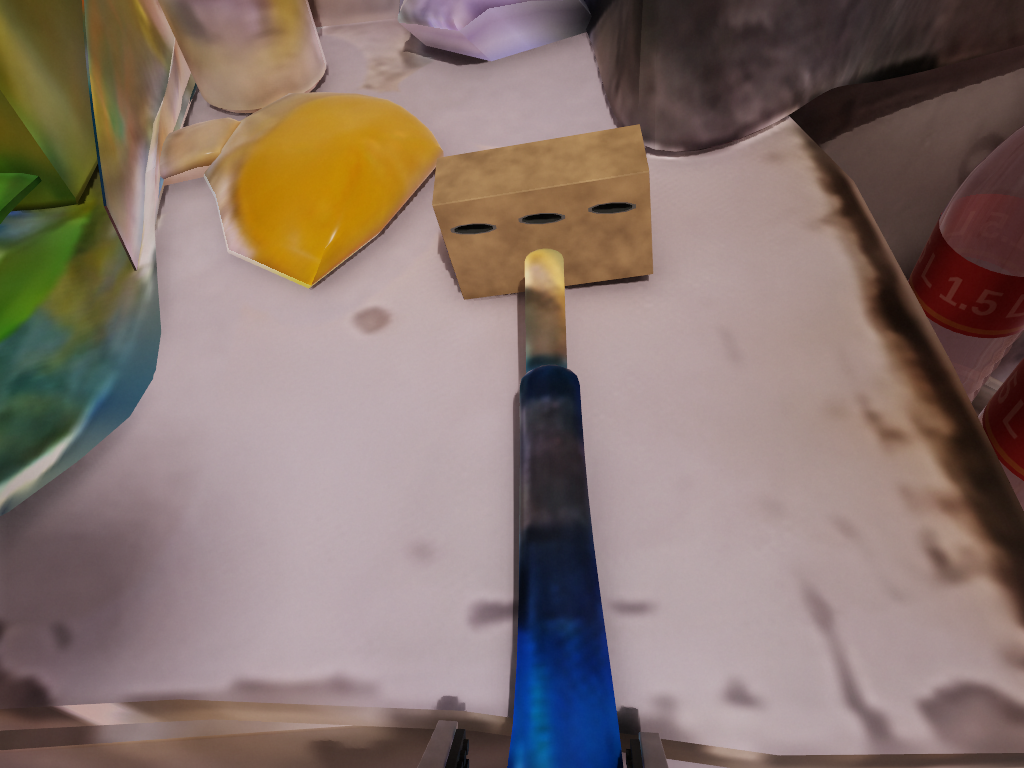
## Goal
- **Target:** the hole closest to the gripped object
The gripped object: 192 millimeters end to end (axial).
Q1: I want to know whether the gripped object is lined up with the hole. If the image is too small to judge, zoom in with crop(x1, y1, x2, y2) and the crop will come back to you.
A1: crop(420, 180, 580, 340)
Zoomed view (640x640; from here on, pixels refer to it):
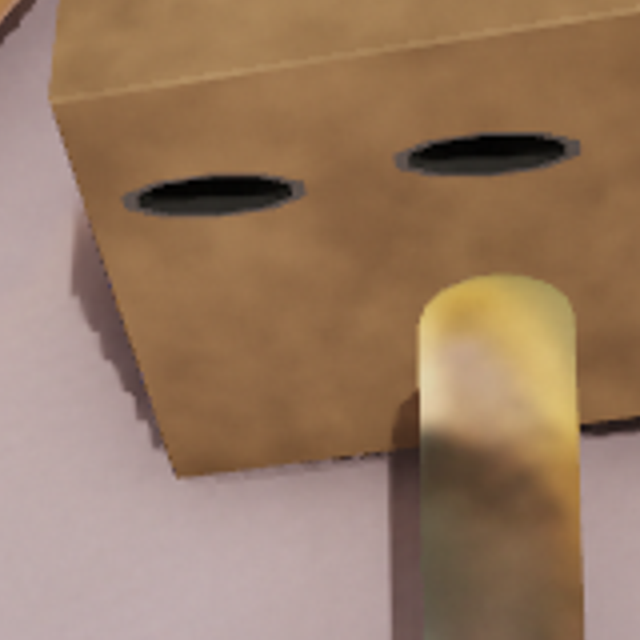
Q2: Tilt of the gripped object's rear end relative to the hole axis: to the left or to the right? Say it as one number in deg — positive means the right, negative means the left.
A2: -1
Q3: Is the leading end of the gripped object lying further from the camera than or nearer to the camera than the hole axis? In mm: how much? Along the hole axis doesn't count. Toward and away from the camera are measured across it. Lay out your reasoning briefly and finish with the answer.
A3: Leading end at [495, 275], hole at [487, 154]
Gap along the axis ≈ 14.9 mm
Pushed straight in, it lands at [489, 162]
Its miss has a component of 8.0 px further from the camera
Scale that way ≈ 9.16 px/mm
Offset = 8.0 / 9.16 = 0.9 mm
Final answer: further, 0.9 mm
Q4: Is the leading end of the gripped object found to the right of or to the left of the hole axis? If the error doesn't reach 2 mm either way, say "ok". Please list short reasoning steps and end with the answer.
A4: Leading end at [495, 275], hole at [487, 154]
Gap along the axis ≈ 14.9 mm
Pushed straight in, it lands at [489, 162]
Its miss has a component of 2.1 px to the right
Scale that way ≈ 11.45 px/mm
Offset = 2.1 / 11.45 = 0.2 mm
Final answer: ok
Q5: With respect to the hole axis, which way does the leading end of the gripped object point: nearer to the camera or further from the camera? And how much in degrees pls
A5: nearer, 9°
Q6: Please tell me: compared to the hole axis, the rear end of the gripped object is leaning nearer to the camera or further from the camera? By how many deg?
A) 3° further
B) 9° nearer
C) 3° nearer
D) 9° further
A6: D
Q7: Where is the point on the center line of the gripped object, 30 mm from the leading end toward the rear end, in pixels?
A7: [503, 569]
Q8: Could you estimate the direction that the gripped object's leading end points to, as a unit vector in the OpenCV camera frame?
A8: [0.00, -0.87, 0.49]
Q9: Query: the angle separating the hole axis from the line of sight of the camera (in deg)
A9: 39°
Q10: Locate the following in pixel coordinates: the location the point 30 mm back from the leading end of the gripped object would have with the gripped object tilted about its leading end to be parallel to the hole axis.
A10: [506, 532]
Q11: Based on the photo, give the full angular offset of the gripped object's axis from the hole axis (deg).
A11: 9°
